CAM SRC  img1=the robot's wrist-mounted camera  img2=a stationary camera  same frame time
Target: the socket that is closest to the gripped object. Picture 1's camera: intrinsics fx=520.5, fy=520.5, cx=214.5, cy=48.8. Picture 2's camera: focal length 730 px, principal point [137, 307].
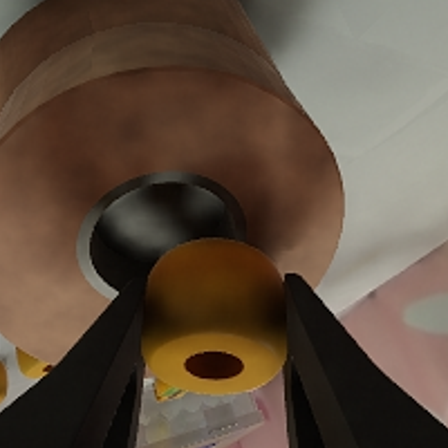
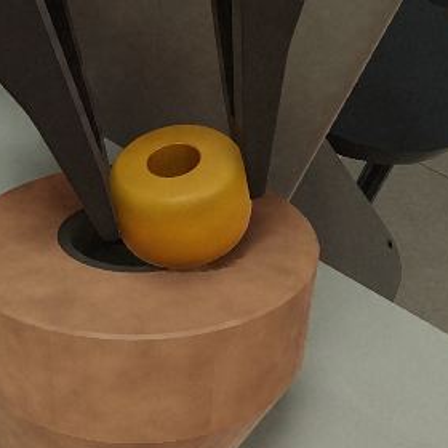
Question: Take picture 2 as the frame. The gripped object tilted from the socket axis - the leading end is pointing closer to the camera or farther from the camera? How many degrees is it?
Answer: 14° farther

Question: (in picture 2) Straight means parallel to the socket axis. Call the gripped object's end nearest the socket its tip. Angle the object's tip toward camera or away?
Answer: toward

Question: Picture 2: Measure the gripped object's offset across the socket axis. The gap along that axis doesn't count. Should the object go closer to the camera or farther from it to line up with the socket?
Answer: Farther

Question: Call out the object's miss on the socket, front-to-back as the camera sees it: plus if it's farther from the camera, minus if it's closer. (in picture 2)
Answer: -5.1 mm

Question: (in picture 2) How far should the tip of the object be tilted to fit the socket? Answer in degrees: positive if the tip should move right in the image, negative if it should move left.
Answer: -10°

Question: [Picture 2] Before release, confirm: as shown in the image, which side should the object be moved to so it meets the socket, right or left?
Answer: Left

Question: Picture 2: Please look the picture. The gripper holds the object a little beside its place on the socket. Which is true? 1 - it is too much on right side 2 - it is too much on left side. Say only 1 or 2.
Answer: 1
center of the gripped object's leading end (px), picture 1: [215, 271]
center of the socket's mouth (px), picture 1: [164, 243]
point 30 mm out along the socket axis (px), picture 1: [182, 380]
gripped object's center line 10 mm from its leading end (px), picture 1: [214, 319]
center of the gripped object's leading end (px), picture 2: [186, 229]
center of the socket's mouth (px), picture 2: [136, 232]
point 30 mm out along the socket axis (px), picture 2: [135, 97]
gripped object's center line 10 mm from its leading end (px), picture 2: [179, 193]
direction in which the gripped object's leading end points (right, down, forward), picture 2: [0.19, 0.66, 0.73]
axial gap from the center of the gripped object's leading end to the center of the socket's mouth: 3.4 mm
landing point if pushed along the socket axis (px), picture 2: [186, 243]
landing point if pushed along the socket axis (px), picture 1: [213, 260]
